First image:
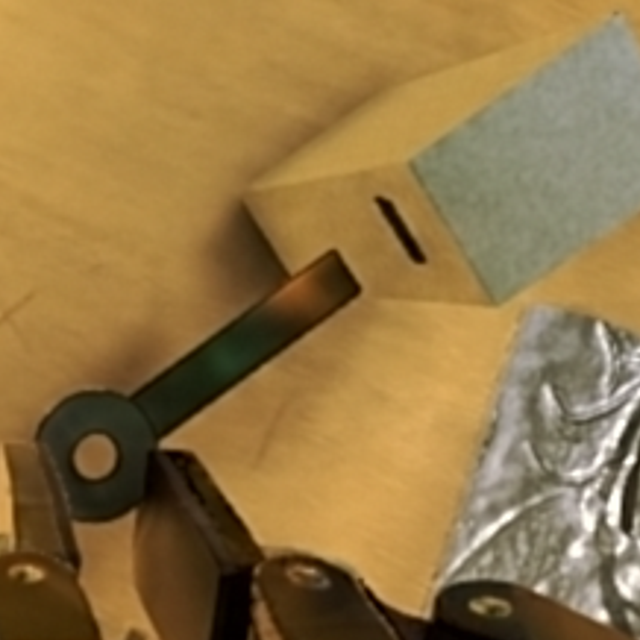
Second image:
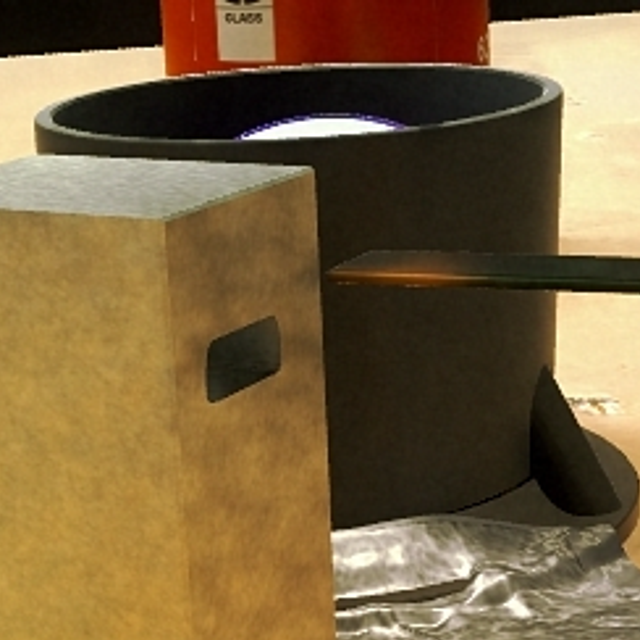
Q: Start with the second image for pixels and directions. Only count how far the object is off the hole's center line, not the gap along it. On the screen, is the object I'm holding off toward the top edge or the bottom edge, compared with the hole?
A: top

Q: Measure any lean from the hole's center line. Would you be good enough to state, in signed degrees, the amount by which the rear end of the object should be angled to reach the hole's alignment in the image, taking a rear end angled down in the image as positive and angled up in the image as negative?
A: +2.9°

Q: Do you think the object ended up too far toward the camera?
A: Yes
